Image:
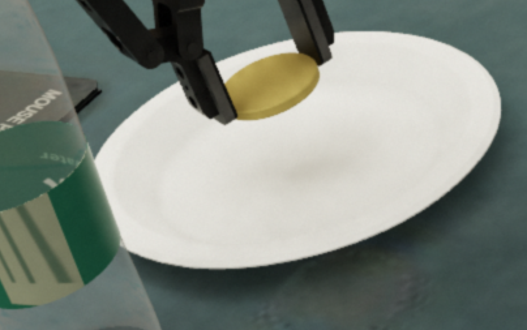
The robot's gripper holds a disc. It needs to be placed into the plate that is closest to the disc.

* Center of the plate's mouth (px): (289, 131)
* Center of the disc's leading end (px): (271, 91)
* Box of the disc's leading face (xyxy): [222, 61, 320, 121]
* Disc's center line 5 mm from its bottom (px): (267, 82)
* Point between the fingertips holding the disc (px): (267, 79)
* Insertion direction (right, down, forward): [0.24, 0.86, 0.46]
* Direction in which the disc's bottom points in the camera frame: [0.33, 0.83, 0.46]
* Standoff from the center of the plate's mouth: 28.3 mm
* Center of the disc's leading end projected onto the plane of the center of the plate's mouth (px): (285, 141)
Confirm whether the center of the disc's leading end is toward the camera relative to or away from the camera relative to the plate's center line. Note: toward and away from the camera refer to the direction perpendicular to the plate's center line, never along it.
Toward
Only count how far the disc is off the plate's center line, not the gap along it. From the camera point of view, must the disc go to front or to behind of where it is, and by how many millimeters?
To behind, 8.0 mm
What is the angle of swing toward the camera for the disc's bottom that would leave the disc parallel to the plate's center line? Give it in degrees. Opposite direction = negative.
0
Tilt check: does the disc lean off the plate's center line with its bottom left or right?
Right
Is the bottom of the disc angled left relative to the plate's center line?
No
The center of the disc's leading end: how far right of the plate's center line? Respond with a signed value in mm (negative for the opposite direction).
-2.9
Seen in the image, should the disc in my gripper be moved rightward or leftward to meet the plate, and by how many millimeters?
Rightward, 2.9 mm
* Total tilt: 6 degrees
